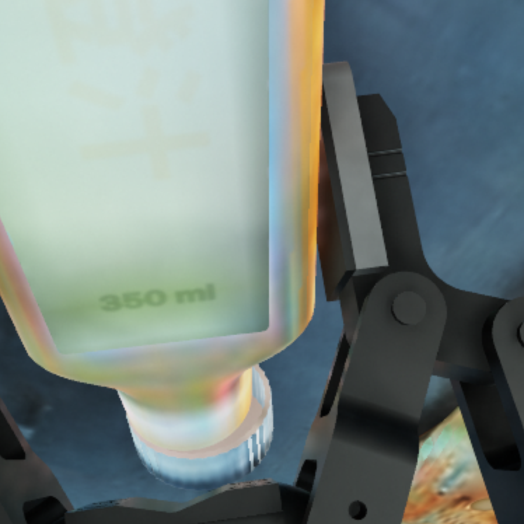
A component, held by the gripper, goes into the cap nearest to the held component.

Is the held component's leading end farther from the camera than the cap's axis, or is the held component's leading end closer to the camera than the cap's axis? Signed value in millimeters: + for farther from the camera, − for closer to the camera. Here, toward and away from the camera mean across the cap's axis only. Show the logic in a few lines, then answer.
Leading end at (188, 395), cap at (198, 397)
Gap along the axis ≈ 8.1 mm
Pushed straight in, it lands at (192, 414)
Its miss has a component of 15.9 px closer to the camera
Scale that way ≈ 2.86 px/mm
Offset = 15.9 / 2.86 = 5.6 mm
Answer: -5.6
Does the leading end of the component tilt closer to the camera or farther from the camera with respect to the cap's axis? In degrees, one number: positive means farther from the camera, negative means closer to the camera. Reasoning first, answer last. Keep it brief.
If it were straight, the component would be seen about 40° from end-on
It's seen about 36° from end-on
Its rear end leans 40 - 36 = 4° closer to the camera, so its leading end points farther from the camera
Answer: 4
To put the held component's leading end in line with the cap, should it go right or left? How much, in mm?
2.4 mm right
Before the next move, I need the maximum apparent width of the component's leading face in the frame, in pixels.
127
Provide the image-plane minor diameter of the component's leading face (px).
103
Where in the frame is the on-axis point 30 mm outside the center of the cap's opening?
(184, 320)
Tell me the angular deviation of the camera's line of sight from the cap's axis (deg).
40
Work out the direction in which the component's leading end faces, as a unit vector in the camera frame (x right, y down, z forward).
[0.06, 0.68, 0.73]
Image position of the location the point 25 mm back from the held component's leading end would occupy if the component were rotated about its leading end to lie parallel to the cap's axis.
(176, 328)
